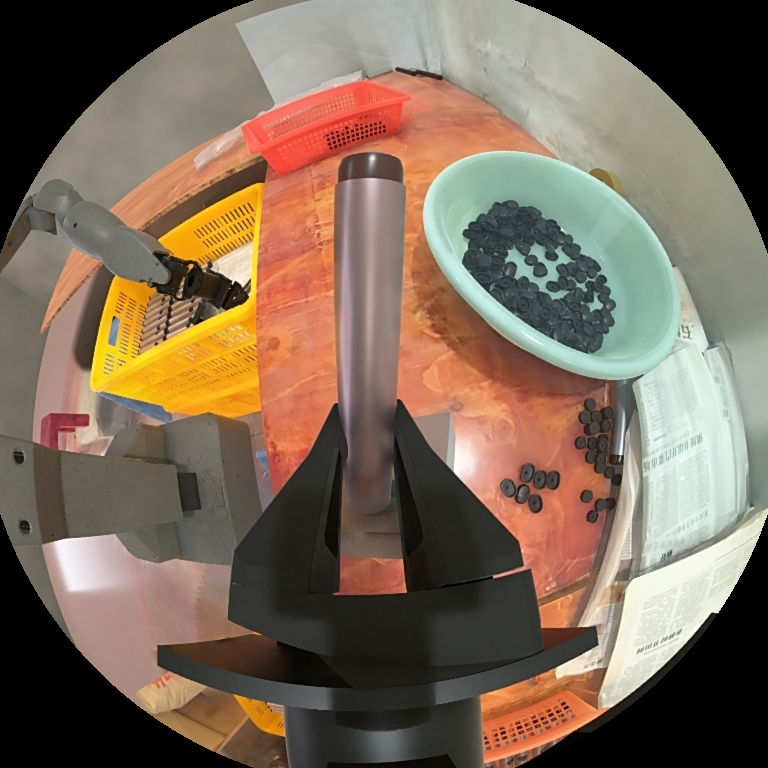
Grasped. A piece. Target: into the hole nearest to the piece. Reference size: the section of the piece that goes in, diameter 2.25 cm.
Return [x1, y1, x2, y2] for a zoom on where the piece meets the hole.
[220, 330, 440, 550]
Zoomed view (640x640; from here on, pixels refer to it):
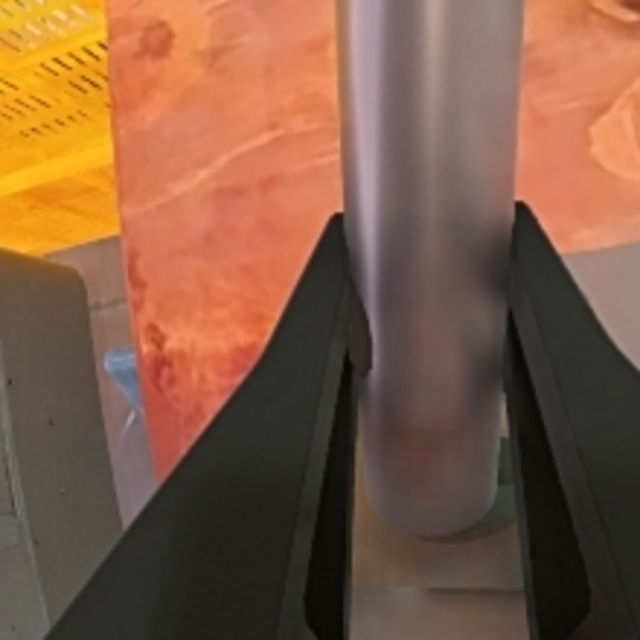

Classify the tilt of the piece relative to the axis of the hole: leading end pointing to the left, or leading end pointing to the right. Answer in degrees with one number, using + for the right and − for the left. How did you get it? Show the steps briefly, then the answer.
Leading end at [431, 485]
50 mm back along its center line: [429, 245]
If it were straight, that would be at [323, 236]
The difference has a component of 92.9 px to the right
At about 7.07 px/mm, that's 92.9 / 7.07 = 13.1 mm
Its rear end leans asin(13.1 / 50) = 15° that way, so its leading end points to the left
So: -15

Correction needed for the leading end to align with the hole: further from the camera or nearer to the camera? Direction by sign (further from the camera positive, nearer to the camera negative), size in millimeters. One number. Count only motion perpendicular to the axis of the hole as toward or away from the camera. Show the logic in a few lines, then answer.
Leading end at [431, 485], hole at [470, 482]
Gap along the axis ≈ 6.1 mm
Pushed straight in, it lands at [442, 508]
Its miss has a component of 13.4 px nearer to the camera
Scale that way ≈ 3.55 px/mm
Offset = 13.4 / 3.55 = 3.8 mm
So: 3.8

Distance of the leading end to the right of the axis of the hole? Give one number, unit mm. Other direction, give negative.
-6.5

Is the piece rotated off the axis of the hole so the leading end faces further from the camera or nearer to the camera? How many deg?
13 deg further

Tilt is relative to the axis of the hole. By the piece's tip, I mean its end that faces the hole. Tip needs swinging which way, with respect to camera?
Toward the camera.
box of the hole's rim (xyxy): [403, 436, 538, 534]
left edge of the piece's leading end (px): [367, 498]
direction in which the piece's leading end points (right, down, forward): [-0.03, 0.89, 0.45]
